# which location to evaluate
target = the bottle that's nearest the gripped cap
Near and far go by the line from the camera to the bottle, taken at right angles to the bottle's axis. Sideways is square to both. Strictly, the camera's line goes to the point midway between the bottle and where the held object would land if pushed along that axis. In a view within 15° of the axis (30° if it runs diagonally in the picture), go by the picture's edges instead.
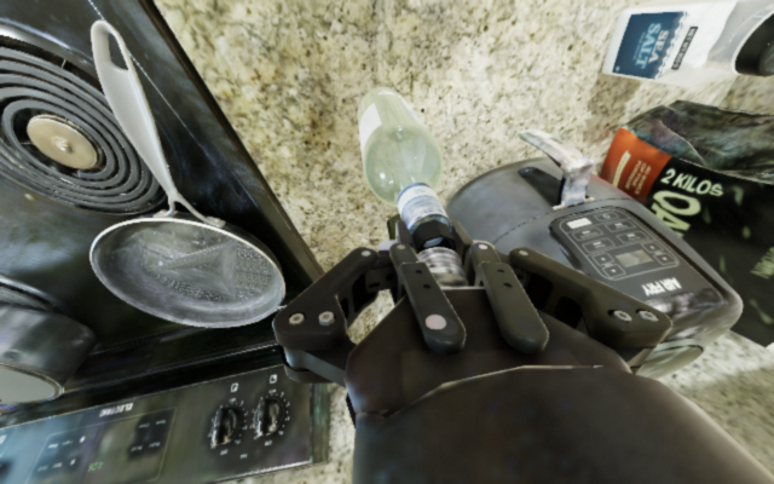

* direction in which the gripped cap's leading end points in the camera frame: [-0.01, -0.66, 0.75]
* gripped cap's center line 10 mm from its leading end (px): [437, 278]

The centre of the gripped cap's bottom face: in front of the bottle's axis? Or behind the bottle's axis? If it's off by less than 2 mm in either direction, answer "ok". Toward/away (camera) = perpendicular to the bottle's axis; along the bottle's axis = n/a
behind

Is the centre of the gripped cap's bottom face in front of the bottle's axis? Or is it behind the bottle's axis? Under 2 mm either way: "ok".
behind
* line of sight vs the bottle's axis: 47°
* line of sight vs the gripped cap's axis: 48°
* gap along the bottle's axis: 6.5 mm
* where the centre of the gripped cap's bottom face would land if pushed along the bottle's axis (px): [432, 257]
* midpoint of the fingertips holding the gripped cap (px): [425, 232]
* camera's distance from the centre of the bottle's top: 14.5 cm

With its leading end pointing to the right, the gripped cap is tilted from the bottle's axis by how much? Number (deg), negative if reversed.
6
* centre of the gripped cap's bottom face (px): [434, 265]
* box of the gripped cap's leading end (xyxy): [409, 246, 460, 281]
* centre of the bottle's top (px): [436, 250]
